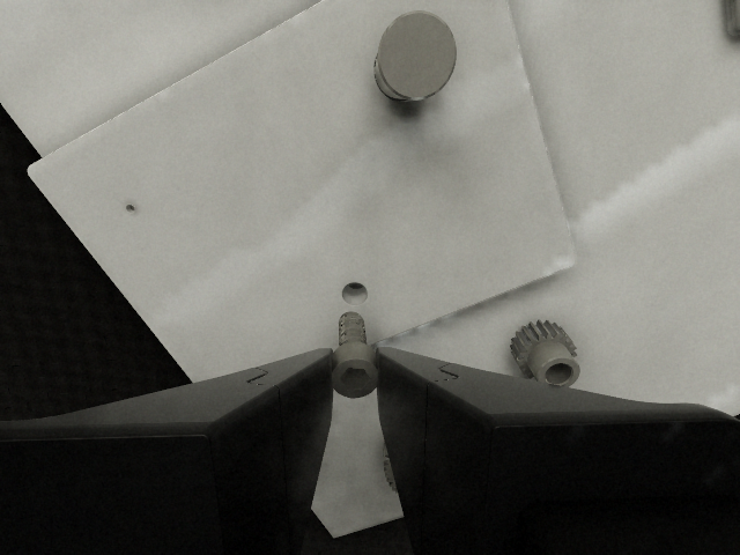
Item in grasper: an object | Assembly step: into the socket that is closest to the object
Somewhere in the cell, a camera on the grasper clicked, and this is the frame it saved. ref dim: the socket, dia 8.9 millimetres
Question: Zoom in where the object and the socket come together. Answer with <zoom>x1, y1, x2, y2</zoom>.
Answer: <zoom>280, 260, 440, 420</zoom>
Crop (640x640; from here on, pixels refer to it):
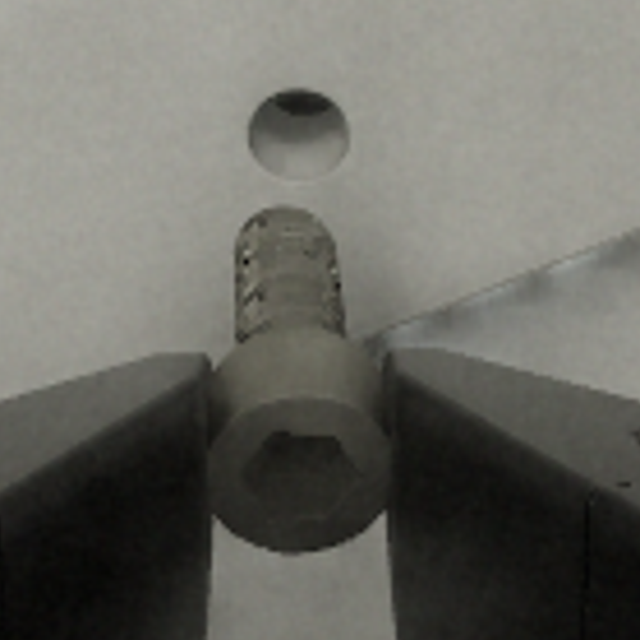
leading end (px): (285, 250)
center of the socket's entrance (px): (298, 137)
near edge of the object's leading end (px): (288, 204)
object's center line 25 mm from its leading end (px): (298, 445)
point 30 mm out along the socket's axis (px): (285, 324)
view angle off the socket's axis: 27°
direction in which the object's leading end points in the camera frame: [-0.08, -0.41, 0.91]
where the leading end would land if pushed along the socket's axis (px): (292, 155)
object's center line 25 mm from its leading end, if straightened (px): (269, 444)
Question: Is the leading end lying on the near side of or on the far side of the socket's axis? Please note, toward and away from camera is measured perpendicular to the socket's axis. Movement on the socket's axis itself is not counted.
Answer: far side
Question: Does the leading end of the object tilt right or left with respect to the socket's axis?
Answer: left
